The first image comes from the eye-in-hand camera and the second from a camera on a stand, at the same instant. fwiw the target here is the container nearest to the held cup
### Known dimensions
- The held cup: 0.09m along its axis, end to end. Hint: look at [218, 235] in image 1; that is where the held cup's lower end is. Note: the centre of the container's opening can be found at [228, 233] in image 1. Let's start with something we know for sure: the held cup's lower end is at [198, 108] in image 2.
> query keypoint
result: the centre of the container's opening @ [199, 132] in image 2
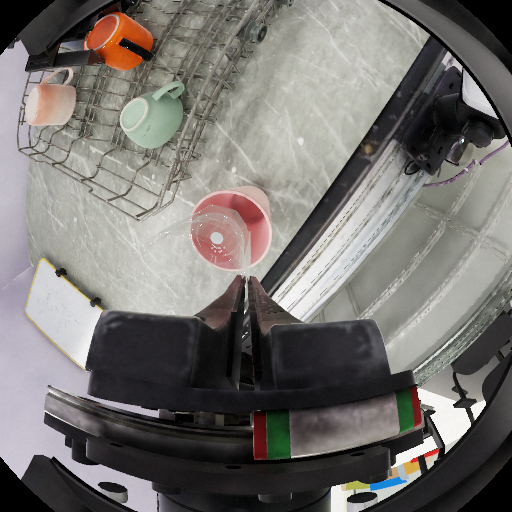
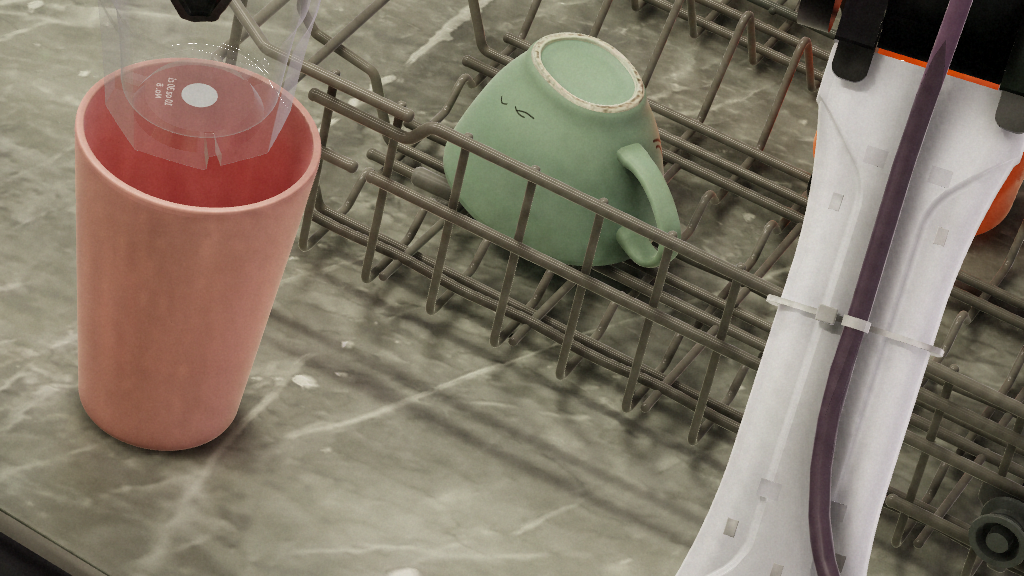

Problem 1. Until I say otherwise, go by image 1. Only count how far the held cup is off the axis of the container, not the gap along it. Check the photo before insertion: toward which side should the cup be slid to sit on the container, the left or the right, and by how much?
The right, 9.7 mm
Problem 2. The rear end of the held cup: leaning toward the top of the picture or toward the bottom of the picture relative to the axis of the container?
Down
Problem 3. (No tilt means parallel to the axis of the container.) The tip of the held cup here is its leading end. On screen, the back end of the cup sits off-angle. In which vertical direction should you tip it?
Up
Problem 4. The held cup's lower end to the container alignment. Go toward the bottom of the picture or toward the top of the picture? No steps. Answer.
Up
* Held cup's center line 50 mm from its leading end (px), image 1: [204, 260]
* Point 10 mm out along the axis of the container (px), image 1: [225, 237]
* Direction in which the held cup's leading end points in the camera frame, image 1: [0.08, -0.47, 0.88]
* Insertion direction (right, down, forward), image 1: [0.14, -0.43, 0.89]
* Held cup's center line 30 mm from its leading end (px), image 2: [204, 44]
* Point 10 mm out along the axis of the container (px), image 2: [202, 110]
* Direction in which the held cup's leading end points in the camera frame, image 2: [-0.13, 0.72, 0.68]
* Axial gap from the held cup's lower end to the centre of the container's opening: 3.2 mm
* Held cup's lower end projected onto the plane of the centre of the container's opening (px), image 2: [197, 115]
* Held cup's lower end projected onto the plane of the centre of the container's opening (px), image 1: [219, 234]
